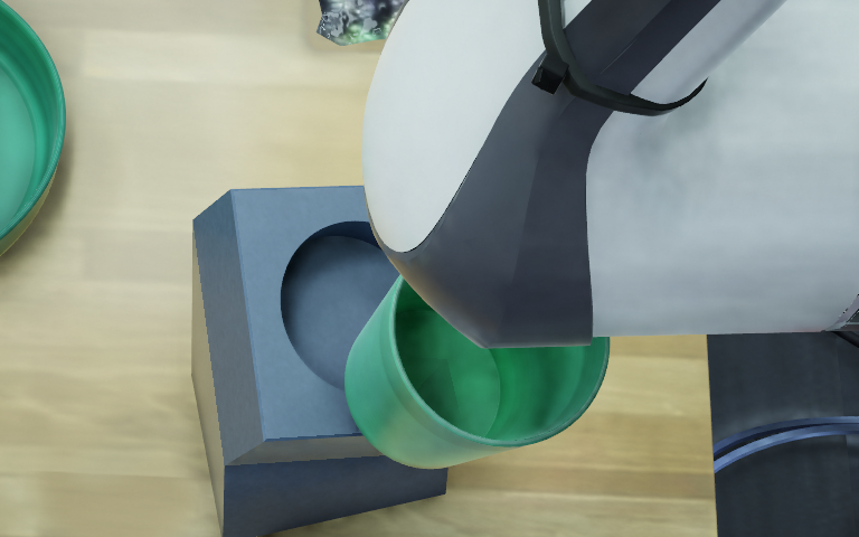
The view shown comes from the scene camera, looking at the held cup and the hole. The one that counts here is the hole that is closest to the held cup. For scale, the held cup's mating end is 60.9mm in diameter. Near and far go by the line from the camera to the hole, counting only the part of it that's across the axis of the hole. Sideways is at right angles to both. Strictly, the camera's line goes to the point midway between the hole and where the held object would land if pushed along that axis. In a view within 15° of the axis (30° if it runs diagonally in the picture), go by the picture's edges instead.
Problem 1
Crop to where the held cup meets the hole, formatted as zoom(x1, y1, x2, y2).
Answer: zoom(180, 67, 650, 537)
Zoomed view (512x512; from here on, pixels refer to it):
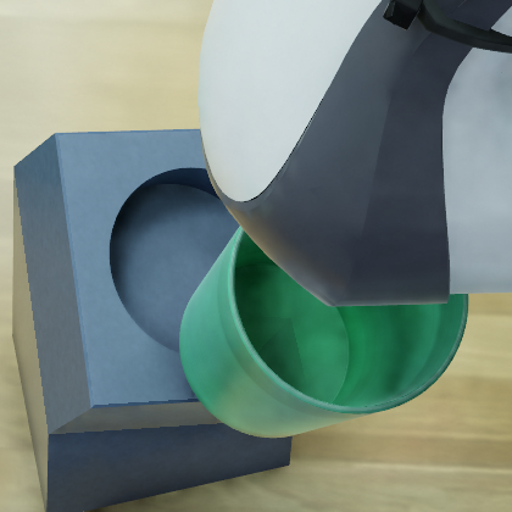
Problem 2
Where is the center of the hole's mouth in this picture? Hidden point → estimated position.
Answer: x=201, y=262
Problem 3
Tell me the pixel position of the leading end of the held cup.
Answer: x=265, y=348
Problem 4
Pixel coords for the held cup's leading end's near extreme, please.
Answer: x=193, y=394
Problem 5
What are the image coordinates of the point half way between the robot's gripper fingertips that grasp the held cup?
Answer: x=366, y=224
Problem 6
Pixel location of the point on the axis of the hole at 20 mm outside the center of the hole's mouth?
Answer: x=225, y=246
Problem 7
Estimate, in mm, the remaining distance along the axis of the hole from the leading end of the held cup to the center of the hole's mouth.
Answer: 6.4 mm
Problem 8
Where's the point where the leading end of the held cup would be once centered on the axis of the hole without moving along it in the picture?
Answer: x=209, y=257
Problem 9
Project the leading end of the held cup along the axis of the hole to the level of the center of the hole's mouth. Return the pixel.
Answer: x=257, y=353
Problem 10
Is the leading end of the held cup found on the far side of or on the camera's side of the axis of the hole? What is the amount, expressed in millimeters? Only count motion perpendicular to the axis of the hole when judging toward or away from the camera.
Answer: 0.0 mm
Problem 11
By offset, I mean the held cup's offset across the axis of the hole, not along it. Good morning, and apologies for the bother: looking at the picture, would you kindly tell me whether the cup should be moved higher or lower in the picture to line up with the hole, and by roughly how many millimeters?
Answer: Higher, by 33.5 mm
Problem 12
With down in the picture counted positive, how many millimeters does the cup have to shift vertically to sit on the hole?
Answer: -33.5 mm
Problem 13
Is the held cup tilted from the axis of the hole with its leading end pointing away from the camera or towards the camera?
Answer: away
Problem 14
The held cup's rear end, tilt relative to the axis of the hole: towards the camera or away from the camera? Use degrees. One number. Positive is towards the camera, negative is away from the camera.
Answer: 5.9
